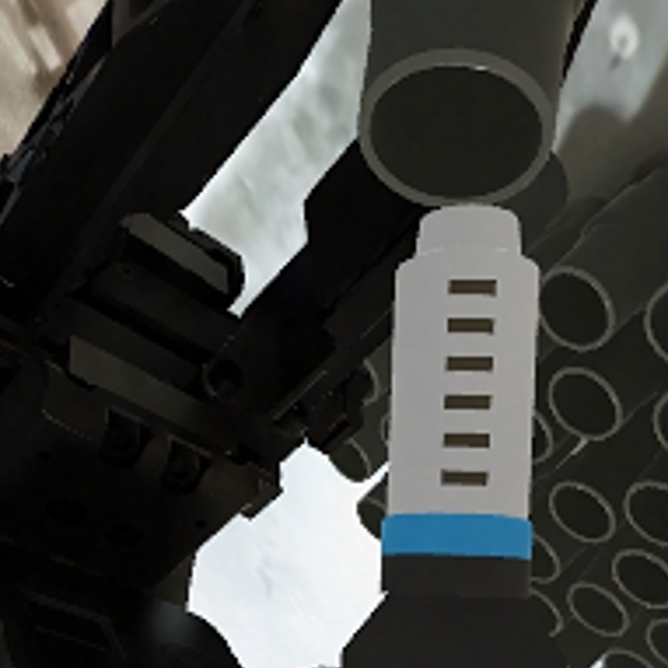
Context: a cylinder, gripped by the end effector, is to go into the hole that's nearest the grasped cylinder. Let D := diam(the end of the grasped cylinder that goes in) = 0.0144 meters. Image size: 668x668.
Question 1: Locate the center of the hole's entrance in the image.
(453, 141)
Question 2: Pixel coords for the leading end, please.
(469, 224)
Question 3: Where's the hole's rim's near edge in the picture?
(462, 65)
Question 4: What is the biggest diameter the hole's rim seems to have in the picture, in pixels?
174
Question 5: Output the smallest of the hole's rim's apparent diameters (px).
138
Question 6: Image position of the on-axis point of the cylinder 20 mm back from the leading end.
(461, 421)
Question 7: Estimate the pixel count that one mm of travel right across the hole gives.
9.4
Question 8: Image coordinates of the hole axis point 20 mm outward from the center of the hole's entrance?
(432, 300)
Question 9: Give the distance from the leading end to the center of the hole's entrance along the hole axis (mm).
11
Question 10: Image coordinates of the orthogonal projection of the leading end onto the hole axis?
(442, 225)
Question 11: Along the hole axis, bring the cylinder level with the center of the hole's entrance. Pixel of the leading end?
(479, 139)
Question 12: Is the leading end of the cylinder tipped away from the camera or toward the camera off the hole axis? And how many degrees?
20° toward
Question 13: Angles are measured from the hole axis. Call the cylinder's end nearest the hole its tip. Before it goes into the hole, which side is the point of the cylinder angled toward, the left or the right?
It's angled toward the left.
